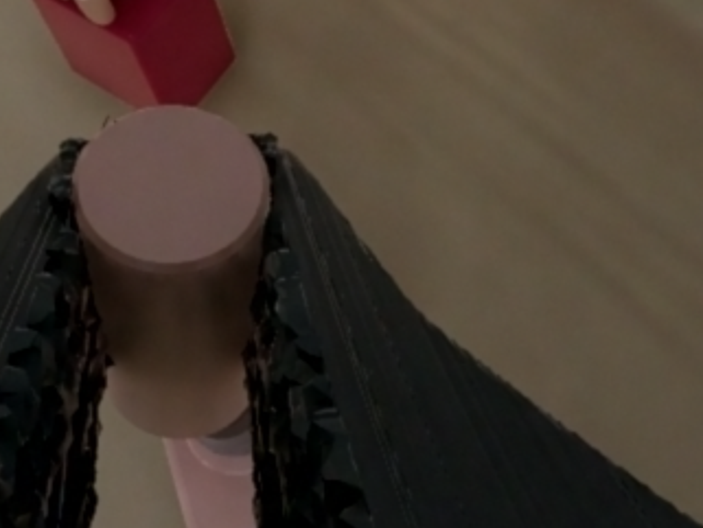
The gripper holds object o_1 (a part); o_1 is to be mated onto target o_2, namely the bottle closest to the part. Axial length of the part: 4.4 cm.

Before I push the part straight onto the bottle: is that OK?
No. Swing the part's tail end 13.1° left, pivoting on its bottom. Shift the part 0.0019 m right. Then guide it straight on.
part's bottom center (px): (180, 369)
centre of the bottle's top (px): (222, 402)
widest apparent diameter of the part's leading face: 154 px
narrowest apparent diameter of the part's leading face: 137 px
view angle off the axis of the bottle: 19.9°
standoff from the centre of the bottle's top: 0.0130 m
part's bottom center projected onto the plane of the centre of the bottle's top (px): (206, 399)
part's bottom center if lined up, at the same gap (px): (197, 372)
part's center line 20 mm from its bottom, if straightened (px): (129, 308)
